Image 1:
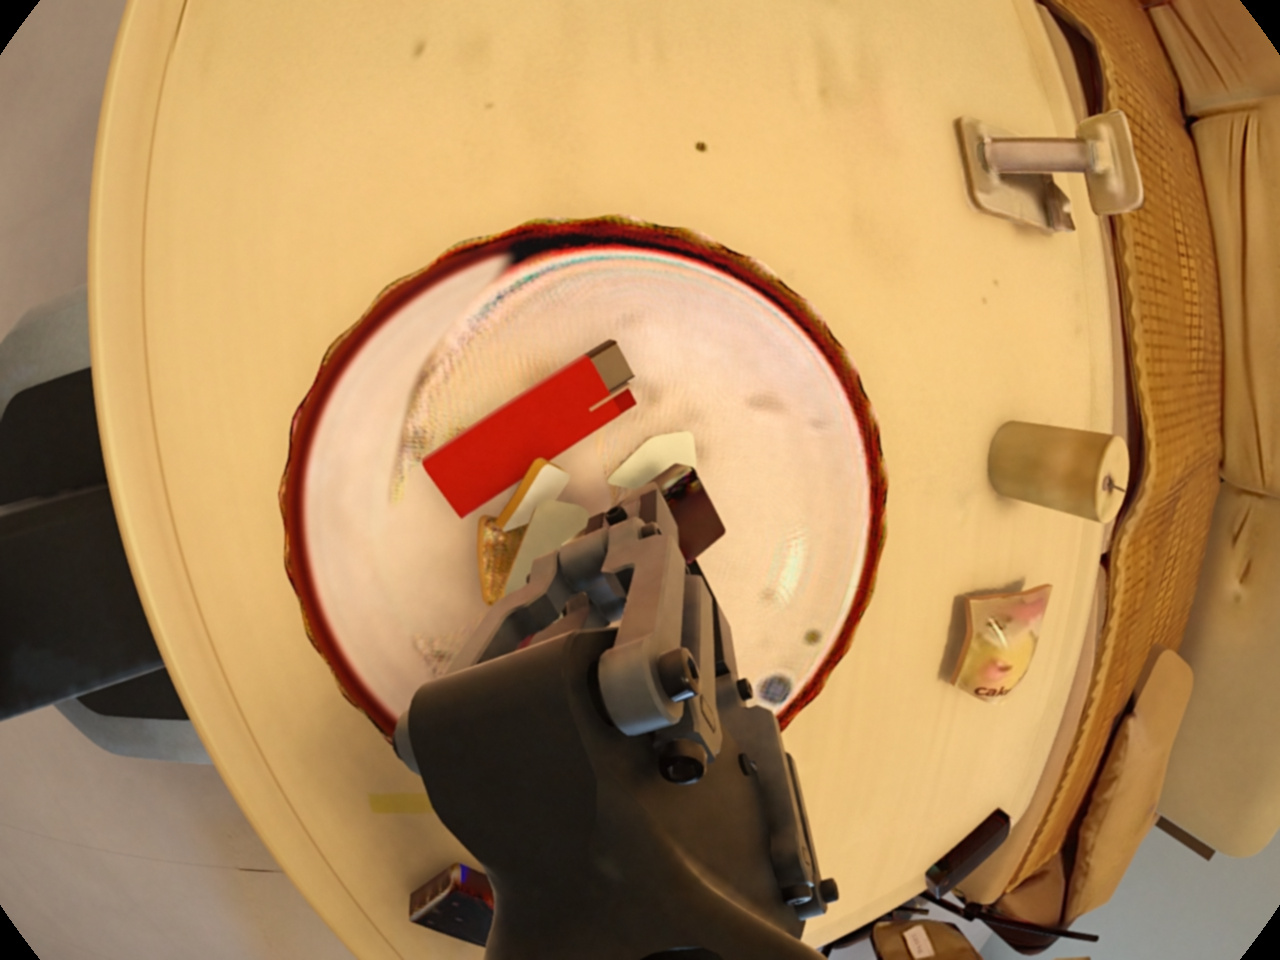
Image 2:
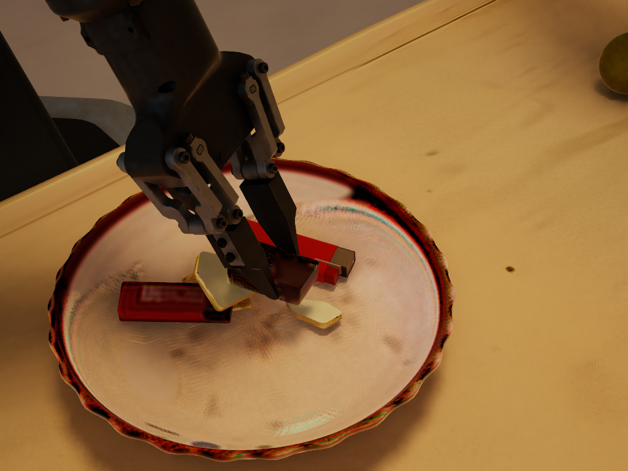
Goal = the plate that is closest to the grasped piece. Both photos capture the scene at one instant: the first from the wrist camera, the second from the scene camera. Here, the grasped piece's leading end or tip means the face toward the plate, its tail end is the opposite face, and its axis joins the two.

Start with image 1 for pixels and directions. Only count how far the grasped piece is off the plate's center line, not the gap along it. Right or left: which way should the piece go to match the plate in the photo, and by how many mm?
Left, 5.6 mm

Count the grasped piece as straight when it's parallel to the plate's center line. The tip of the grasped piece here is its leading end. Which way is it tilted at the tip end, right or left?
left

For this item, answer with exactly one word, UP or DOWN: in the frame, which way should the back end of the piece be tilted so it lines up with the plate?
DOWN

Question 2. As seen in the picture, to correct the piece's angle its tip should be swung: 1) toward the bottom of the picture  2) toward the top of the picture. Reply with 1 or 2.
2

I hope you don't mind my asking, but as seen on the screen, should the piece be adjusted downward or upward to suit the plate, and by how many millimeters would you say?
Downward, 8.5 mm

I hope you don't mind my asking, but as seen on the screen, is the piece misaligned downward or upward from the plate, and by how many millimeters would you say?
Upward, 8.5 mm
